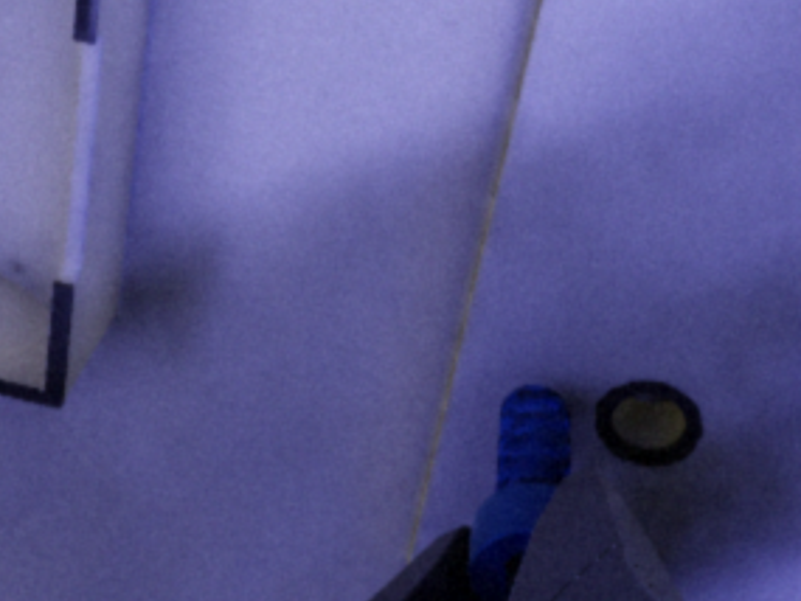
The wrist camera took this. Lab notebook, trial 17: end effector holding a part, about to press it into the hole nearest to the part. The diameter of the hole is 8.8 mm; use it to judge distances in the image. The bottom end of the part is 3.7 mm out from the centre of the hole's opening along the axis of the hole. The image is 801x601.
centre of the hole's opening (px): x=648, y=423
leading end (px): x=535, y=413
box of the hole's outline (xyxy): [611, 393, 684, 453]
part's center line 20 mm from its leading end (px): x=532, y=526
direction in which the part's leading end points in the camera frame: [0.04, -0.46, 0.89]
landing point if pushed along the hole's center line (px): x=538, y=394
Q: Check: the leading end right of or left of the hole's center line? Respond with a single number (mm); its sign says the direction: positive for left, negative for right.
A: 13.4
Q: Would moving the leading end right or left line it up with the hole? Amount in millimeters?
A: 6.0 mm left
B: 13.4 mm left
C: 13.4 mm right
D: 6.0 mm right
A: C
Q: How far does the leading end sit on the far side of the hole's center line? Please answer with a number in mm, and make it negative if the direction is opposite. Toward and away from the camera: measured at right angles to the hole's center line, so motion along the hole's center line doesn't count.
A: -2.1
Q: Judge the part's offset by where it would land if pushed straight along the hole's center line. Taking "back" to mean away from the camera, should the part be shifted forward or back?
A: back
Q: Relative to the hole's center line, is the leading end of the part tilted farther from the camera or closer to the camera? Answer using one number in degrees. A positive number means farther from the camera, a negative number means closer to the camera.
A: 1
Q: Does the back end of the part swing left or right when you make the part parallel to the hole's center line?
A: left
